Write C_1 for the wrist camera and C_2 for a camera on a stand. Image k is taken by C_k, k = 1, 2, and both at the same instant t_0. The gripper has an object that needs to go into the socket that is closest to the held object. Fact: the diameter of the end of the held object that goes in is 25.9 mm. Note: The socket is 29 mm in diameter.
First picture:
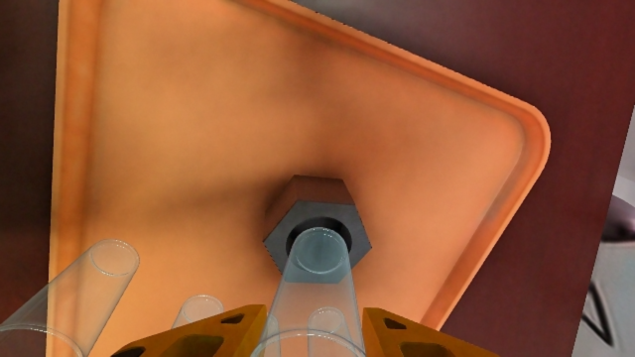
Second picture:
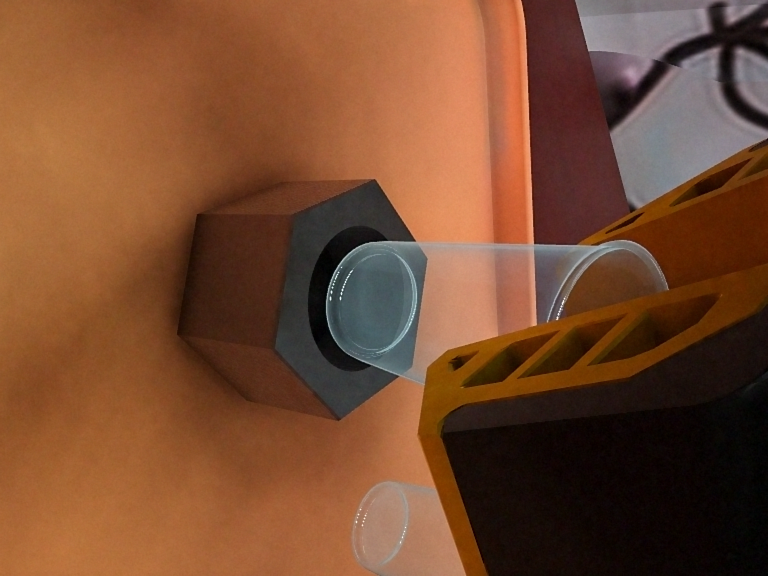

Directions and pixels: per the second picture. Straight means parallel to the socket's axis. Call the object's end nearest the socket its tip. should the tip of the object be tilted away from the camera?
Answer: no
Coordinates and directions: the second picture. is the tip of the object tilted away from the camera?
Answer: yes
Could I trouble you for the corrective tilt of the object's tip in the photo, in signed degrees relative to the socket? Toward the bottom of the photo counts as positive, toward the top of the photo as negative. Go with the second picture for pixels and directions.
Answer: +4°
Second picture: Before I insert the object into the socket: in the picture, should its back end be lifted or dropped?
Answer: Lifted
